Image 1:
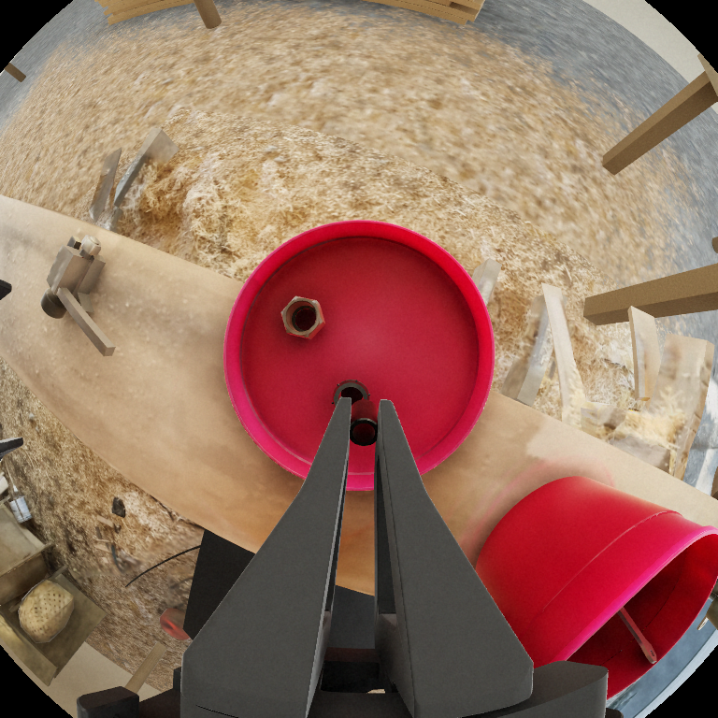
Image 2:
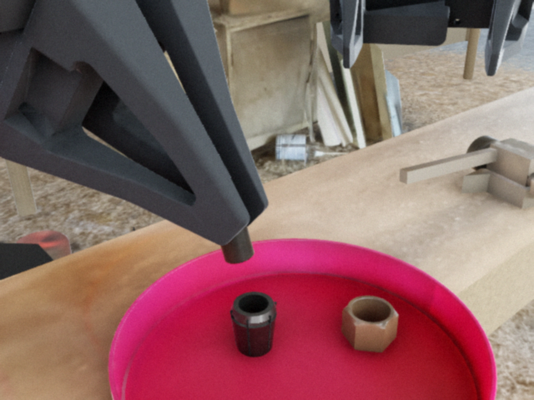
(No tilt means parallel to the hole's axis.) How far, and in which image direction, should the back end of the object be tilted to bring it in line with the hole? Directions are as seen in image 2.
12.6° to the right
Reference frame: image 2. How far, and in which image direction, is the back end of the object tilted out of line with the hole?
12.6° to the left
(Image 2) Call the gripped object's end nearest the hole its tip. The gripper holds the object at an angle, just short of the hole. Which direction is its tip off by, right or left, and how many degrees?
Right, 12.6 degrees
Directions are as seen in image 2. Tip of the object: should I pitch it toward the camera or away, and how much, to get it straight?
Away, 7.8°
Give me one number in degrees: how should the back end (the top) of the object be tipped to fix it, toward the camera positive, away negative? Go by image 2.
+7.8°
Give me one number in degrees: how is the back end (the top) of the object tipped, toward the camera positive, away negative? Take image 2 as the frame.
-7.8°
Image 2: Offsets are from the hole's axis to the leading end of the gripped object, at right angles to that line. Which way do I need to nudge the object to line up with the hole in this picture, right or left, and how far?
Right, 3.8 mm
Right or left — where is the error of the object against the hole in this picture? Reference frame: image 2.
Left
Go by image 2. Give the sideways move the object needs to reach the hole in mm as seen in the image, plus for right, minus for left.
+3.8 mm
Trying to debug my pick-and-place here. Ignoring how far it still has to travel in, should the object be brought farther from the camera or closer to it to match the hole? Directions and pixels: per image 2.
Farther
